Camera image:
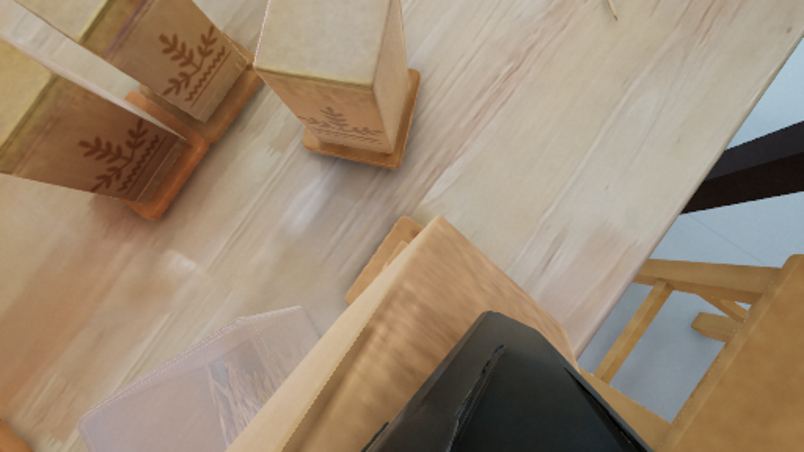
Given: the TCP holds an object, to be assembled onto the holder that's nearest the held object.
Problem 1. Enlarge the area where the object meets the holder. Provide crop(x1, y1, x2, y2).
crop(280, 102, 630, 452)
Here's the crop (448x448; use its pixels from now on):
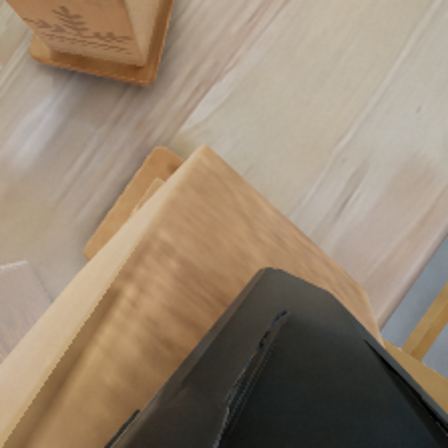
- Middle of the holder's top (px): x=169, y=248
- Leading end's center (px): x=211, y=283
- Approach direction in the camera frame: [0.07, 0.10, 0.99]
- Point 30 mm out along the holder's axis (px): x=164, y=260
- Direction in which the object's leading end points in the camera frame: [0.23, -0.24, 0.94]
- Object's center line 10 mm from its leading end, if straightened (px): x=213, y=291
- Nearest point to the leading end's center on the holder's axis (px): x=160, y=267
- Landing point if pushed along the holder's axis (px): x=204, y=259
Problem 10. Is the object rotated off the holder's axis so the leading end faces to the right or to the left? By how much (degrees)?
10.0 deg right
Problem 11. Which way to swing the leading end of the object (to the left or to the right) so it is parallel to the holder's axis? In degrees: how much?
10.0 deg left
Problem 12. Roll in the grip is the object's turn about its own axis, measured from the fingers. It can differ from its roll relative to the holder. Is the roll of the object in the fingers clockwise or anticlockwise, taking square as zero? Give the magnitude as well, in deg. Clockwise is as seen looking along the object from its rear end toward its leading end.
7.5 deg clockwise
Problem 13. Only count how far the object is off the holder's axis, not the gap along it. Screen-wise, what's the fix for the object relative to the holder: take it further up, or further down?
Take it further up on the screen.
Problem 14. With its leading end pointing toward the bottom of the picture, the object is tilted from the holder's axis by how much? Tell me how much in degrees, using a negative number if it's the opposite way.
-19.2
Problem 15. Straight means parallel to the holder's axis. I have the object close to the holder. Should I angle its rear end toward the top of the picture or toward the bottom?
Top
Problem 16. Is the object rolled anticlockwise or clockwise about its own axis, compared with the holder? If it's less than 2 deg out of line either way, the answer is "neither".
Clockwise
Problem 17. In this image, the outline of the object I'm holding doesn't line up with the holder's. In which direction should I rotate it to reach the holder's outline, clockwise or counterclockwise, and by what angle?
Counterclockwise, 8.8°.
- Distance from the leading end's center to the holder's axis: 11 mm
